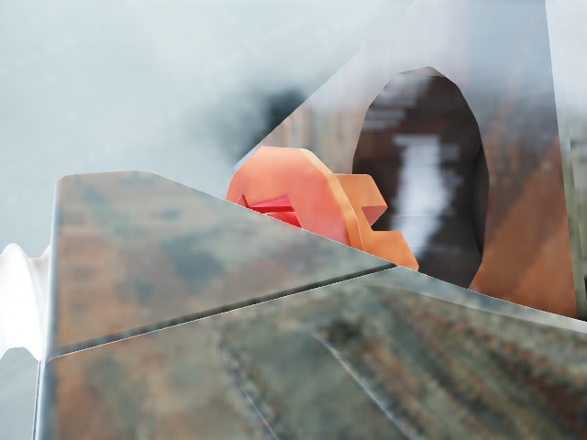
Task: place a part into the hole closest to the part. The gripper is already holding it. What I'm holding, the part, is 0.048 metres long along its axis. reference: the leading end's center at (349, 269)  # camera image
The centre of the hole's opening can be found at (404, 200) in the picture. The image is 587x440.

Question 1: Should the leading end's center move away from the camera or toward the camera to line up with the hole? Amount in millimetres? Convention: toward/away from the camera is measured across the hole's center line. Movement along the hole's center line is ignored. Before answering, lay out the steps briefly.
Leading end at (349, 269), hole at (404, 200)
Gap along the axis ≈ 6.0 mm
Pushed straight in, it lands at (387, 267)
Its miss has a component of 19.4 px away from the camera
Scale that way ≈ 3.56 px/mm
Offset = 19.4 / 3.56 = 5.4 mm
Answer: toward, 5.4 mm

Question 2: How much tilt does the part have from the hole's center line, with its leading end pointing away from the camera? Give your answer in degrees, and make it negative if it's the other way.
15

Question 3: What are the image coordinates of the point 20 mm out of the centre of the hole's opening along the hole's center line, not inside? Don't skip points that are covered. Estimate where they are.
(260, 202)

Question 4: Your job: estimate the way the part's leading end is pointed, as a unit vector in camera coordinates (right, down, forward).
[0.84, -0.03, 0.55]

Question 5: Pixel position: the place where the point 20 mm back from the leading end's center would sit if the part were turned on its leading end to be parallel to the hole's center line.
(205, 277)
